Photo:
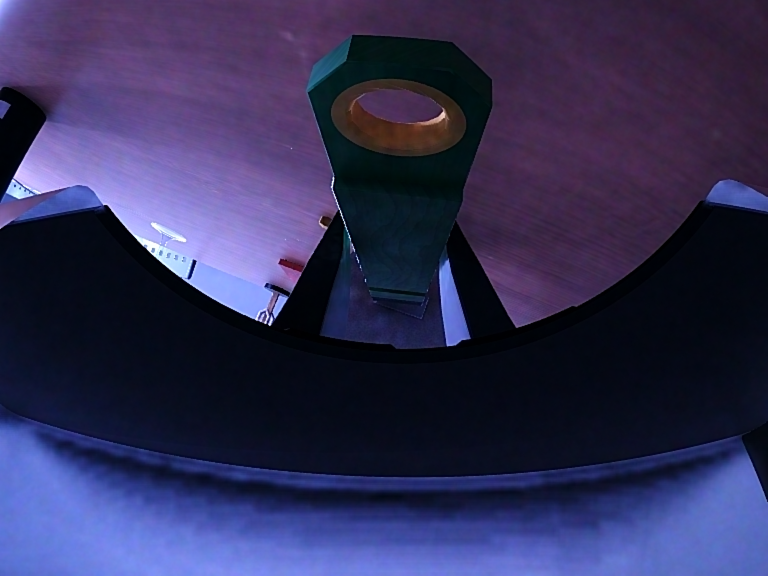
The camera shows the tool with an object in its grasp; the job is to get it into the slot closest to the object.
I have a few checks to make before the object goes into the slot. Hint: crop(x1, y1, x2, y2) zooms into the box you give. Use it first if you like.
crop(320, 180, 460, 320)
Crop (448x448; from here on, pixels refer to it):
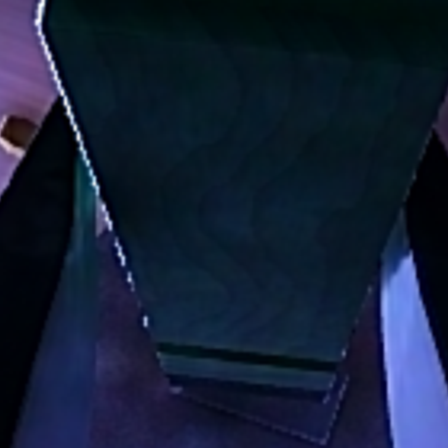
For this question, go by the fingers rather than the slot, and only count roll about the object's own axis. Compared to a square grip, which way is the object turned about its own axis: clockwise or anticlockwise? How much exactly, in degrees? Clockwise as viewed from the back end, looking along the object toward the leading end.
clockwise, 6 deg
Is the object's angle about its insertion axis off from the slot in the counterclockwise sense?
Yes.
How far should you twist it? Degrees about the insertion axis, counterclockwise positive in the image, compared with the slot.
-13
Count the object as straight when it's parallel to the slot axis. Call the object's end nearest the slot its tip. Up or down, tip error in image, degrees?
Up 3°
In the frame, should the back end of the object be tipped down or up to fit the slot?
up
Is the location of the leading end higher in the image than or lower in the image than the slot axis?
higher
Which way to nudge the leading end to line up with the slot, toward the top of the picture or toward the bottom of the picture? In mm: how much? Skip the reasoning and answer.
down, 4 mm
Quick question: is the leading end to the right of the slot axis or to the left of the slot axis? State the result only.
left
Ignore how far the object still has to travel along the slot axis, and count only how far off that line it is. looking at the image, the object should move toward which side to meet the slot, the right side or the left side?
the right side
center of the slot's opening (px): (259, 383)
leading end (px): (250, 361)
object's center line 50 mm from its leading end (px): (251, 296)
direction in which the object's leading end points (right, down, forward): [0.03, 0.19, 0.98]
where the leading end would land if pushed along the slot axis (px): (250, 362)
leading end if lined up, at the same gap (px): (259, 382)
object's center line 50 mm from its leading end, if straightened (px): (253, 279)
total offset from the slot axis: 4 mm
